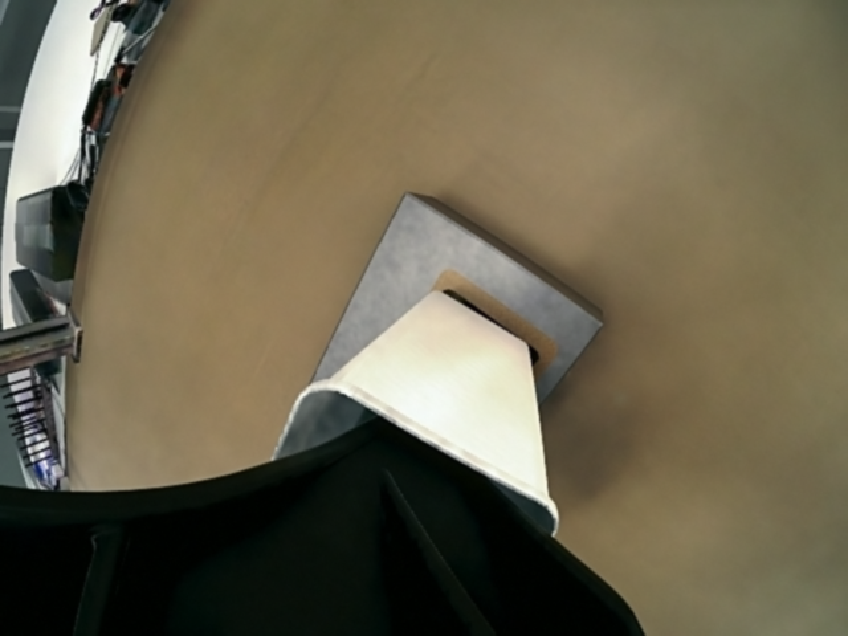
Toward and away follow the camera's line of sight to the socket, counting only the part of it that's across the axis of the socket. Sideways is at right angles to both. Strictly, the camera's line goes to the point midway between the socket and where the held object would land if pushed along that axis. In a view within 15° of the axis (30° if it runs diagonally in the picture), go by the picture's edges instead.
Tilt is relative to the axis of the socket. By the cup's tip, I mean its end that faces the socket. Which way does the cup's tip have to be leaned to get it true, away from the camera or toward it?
Toward
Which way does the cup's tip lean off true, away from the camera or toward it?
Away
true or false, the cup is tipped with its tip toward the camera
false
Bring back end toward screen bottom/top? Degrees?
Toward screen top, 12°
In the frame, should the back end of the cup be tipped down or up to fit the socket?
up
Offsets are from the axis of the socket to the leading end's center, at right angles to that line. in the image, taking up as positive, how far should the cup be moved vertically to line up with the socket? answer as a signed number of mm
-3 mm
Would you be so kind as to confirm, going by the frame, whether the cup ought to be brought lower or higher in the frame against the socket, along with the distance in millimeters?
Lower, 3 mm
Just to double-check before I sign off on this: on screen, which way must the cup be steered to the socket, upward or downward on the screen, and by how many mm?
Downward, 3 mm
